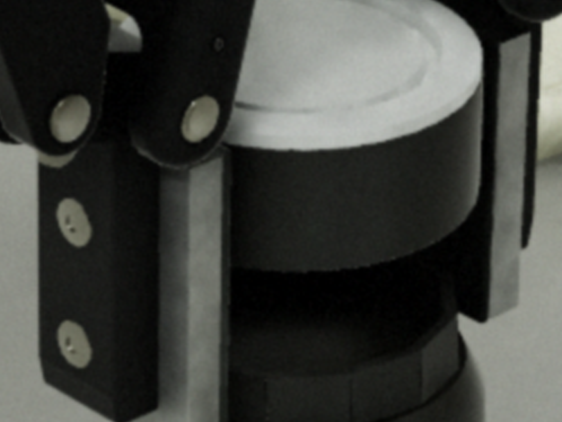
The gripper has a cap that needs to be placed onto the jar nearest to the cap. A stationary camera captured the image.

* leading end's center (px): (293, 183)
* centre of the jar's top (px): (300, 303)
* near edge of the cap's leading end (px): (297, 272)
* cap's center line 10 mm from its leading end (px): (295, 104)
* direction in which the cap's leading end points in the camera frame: [0.01, 0.87, 0.49]
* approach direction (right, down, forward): [0.06, 0.88, 0.46]
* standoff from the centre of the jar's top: 12.8 mm
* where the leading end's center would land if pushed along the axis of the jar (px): (298, 285)
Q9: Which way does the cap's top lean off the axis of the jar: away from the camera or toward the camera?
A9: toward
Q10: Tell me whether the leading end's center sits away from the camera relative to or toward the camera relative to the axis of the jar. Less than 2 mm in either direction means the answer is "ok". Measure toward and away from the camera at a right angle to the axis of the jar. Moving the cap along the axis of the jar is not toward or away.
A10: away
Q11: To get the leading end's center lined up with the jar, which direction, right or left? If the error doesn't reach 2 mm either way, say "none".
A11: none
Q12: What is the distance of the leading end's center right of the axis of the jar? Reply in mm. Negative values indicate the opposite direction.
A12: -0.2
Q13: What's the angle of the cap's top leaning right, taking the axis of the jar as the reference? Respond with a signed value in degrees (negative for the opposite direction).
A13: +3
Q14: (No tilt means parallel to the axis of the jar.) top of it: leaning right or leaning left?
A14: right
